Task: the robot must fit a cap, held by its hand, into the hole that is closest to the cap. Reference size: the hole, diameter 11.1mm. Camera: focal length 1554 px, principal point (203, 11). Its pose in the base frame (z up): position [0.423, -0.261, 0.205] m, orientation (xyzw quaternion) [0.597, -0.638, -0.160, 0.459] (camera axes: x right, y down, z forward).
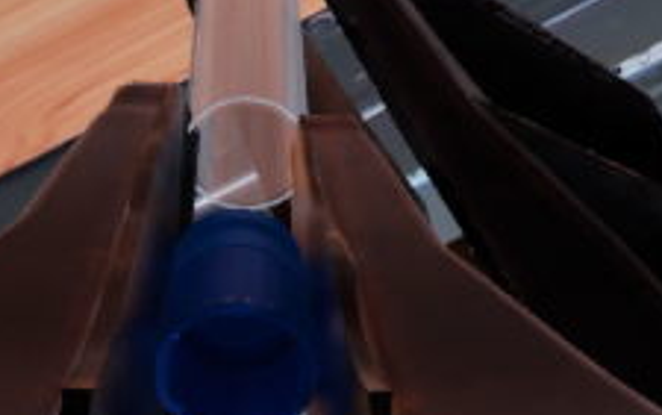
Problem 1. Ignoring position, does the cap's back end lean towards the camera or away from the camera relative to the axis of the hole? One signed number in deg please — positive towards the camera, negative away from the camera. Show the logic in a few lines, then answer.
If it were straight, the cap would be seen about 33° from end-on
It's seen about 33° from end-on
Its back end leans 33 - 33 = 0°
Answer: 0
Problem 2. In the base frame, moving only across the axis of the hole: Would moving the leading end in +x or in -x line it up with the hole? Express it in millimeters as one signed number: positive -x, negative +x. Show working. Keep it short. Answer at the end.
Move right ≈ 0.6 mm, along [0.15, -0.90, 0.42]
Move away from the camera ≈ -2.7 mm, along [-0.88, 0.07, 0.46]
x: 0.6 × 0.15 + -2.7 × -0.88 = 2.5 mm
Answer: -2.5
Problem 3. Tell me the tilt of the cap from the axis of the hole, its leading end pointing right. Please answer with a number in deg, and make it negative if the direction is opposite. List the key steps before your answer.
Leading end at (238, 253)
10 mm back along its center line: (236, 322)
If it were straight, that would be at (237, 322)
The difference has a component of 0.2 px left
At about 12.37 px/mm, that's 0.2 / 12.37 = 0.0 mm
Its back end leans asin(0.0 / 10) = 0° that way
Answer: 0
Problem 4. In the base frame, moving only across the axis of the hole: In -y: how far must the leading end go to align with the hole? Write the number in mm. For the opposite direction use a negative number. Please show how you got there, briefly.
Move right ≈ 0.6 mm, along [0.15, -0.90, 0.42]
Move away from the camera ≈ -2.7 mm, along [-0.88, 0.07, 0.46]
y: 0.6 × -0.9 + -2.7 × 0.07 = -0.7 mm
Answer: 0.7
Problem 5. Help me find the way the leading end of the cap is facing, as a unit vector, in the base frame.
[-0.45, -0.44, -0.78]
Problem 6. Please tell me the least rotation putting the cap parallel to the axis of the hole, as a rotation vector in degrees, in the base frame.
[0, 0, 0]
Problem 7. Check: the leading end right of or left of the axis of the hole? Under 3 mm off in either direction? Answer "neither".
neither
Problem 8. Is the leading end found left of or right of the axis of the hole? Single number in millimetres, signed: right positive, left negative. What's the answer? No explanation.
-0.6
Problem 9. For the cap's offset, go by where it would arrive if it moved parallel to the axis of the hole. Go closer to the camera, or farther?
Closer.
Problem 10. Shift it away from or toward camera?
Toward
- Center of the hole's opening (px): (246, 154)
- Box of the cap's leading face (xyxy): [175, 199, 300, 305]
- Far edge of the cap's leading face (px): (237, 306)
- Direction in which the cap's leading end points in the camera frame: [0.03, -0.41, 0.91]
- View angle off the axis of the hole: 30°
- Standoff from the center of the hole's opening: 12.4 mm
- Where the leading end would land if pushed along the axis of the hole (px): (239, 179)
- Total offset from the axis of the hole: 2.7 mm
